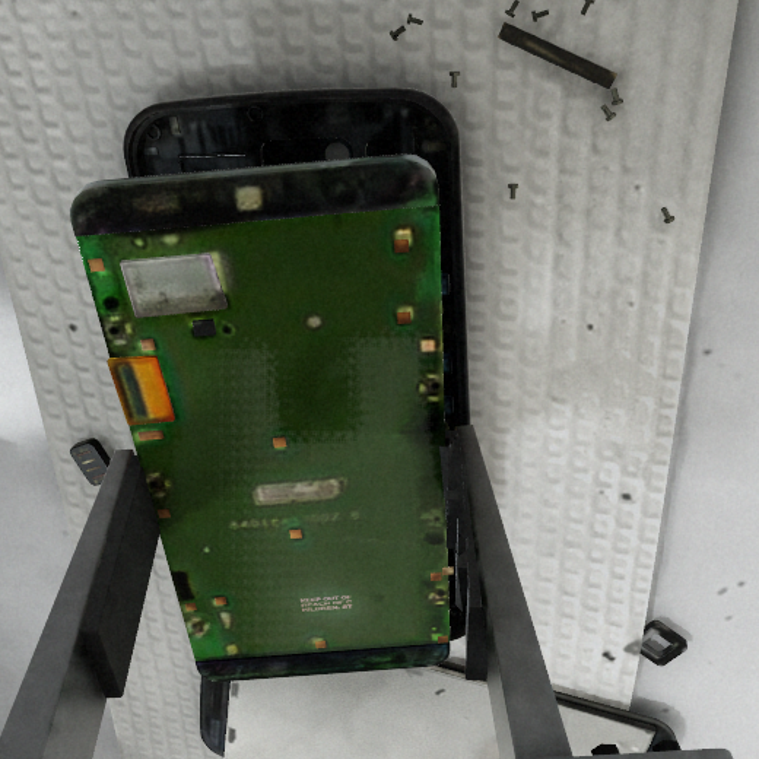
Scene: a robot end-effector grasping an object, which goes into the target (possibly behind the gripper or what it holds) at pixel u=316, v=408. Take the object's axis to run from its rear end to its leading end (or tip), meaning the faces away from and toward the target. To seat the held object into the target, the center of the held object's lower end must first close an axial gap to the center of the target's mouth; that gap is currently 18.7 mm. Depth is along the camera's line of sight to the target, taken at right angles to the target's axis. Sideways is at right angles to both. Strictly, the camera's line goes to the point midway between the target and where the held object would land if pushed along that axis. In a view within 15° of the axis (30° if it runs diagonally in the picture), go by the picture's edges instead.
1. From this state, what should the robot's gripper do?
Tilt the object's rear end 16° left, pivoting on its leading end. Shift the object 1.6 mm left and 2.4 mm to the near side. Then guide it straight in.

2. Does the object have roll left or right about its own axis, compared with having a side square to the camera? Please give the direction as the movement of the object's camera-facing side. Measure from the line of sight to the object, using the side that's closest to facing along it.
left

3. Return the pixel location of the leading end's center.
(295, 463)

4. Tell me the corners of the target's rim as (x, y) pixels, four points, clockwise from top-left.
(116, 108), (449, 90), (474, 645), (227, 620)

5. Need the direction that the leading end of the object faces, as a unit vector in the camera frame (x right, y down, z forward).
[-0.03, -0.57, 0.82]

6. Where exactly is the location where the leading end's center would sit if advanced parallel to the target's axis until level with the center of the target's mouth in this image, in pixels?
(318, 418)
